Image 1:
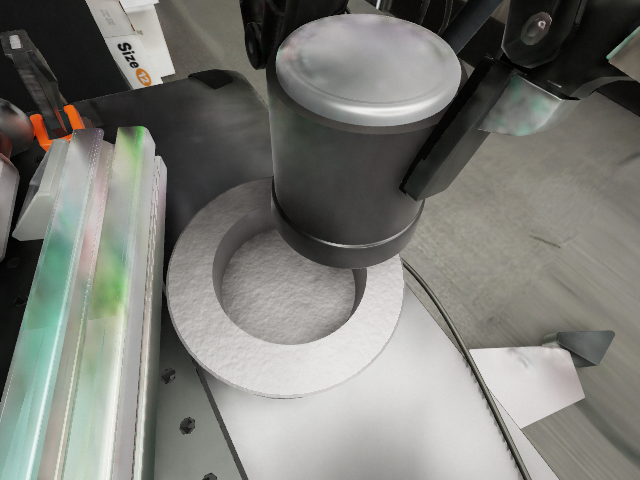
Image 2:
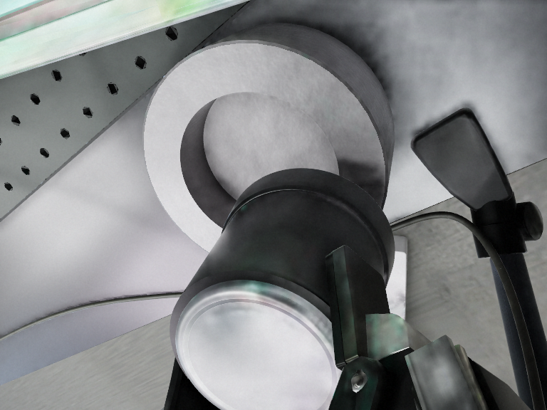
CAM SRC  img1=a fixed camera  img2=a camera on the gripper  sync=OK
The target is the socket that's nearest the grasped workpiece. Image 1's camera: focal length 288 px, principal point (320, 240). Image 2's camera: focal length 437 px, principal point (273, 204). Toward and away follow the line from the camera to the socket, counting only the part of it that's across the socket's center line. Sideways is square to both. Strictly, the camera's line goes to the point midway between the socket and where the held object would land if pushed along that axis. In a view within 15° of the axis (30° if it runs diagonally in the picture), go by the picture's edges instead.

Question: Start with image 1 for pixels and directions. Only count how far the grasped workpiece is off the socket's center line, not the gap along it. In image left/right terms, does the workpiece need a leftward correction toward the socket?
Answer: Yes

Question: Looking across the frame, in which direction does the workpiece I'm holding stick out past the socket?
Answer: To the right.

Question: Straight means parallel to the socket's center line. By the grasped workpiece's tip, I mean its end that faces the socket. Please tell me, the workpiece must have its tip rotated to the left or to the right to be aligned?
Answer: To the left.

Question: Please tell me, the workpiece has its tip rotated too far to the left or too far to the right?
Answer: Too far to the right.

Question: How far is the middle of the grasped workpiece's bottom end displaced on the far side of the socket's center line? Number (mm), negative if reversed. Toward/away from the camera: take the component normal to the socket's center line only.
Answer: 32.1

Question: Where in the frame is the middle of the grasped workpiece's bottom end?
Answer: (344, 203)

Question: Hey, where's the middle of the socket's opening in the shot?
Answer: (292, 264)

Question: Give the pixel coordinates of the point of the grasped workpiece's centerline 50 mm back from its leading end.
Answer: (357, 117)

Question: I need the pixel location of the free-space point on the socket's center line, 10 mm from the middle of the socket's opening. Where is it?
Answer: (292, 256)

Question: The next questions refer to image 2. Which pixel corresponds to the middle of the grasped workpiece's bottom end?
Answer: (307, 247)

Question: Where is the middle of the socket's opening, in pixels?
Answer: (256, 174)

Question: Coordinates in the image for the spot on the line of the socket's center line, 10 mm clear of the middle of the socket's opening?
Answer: (249, 184)

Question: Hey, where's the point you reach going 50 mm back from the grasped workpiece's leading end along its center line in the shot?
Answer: (278, 318)

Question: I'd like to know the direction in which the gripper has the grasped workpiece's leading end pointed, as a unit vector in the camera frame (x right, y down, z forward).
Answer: [0.27, -0.41, 0.87]

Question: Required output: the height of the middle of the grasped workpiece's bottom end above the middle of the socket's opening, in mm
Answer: 18.2 mm

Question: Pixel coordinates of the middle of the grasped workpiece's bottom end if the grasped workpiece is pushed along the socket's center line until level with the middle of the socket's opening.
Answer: (316, 225)

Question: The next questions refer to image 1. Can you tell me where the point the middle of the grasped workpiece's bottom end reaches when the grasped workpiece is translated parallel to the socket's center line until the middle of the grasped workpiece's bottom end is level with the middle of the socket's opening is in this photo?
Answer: (338, 222)
